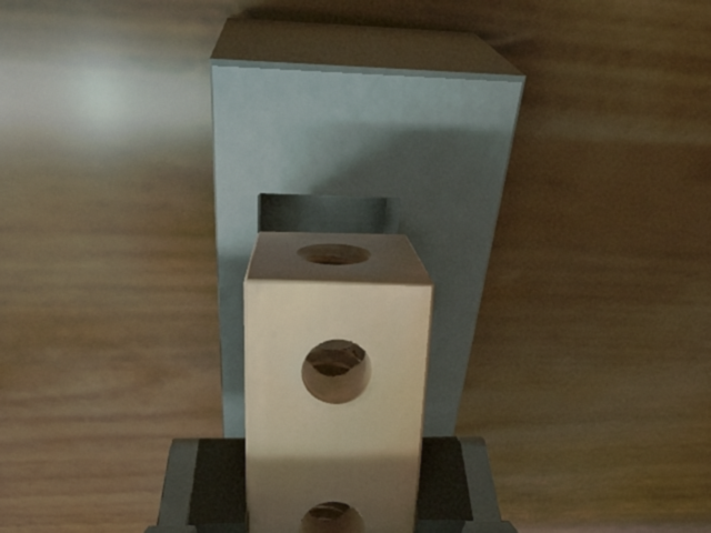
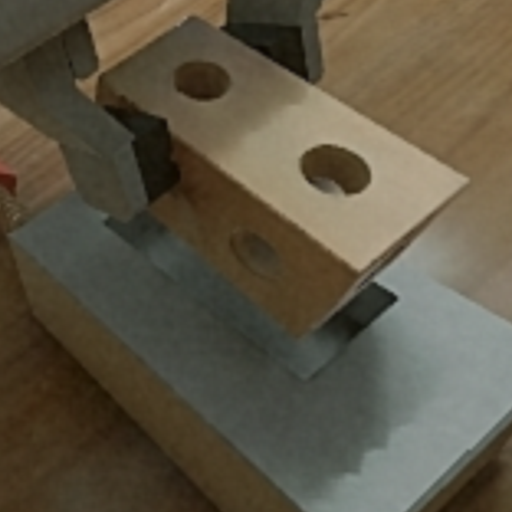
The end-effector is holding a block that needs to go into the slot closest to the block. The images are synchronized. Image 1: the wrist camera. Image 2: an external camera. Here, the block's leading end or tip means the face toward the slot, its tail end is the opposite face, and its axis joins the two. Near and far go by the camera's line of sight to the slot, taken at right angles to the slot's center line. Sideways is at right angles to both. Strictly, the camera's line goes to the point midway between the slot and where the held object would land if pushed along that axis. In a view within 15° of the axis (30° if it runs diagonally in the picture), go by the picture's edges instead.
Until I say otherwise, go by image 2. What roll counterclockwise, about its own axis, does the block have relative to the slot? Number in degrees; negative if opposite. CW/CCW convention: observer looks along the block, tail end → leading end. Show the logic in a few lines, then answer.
Across its leading end, its midline runs from [130, 130] to [348, 301]
Matched to the slot, that would run from [132, 129] to [346, 302]
So it's rolled about 1° counterclockwise
So: 1
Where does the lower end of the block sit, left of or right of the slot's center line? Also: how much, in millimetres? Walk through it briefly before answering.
Leading end at [227, 205], slot at [232, 255]
Gap along the axis ≈ 17.7 mm
Pushed straight in, it lands at [225, 251]
Its miss has a component of 7.7 px left
Scale that way ≈ 4.44 px/mm
Offset = 7.7 / 4.44 = 1.7 mm
So: 1.7 mm left
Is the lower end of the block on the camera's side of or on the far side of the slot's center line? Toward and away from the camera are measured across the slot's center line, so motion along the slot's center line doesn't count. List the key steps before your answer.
Image 2: leading end at [227, 205], slot at [232, 255]
Image 1: leading end at [328, 372], slot at [323, 317]
Let g be the gap along the axis, d the offset away from image 2's camera, and s the offset to the right in image 2
s ≈ -1.7 mm
In image 2 it looks 11.3 mm out along the axis: 0.6 g + 0.8 d + 0.01 s = 11.3
In image 1 it looks 0.2 mm across the axis (right is positive): -0.85 d - 0.53 s = 0.2
Solving: g = 17.8 mm, d = 0.8 mm
So: Far side
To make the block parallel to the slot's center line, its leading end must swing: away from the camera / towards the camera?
Towards
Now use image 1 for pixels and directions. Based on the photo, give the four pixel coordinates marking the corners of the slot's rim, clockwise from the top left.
[257, 193], [401, 197], [375, 416], [257, 417]
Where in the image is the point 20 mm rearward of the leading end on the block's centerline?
[332, 422]
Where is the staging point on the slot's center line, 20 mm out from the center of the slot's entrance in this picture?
[327, 372]
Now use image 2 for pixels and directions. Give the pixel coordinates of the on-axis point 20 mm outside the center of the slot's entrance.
[235, 202]
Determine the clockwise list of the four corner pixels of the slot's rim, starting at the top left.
[101, 222], [180, 164], [401, 297], [304, 380]
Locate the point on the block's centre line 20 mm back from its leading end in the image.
[249, 153]
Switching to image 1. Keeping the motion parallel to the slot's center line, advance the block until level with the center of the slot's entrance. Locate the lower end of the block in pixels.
[324, 324]
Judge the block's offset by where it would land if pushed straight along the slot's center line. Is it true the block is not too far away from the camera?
No
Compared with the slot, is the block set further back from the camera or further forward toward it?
Further back
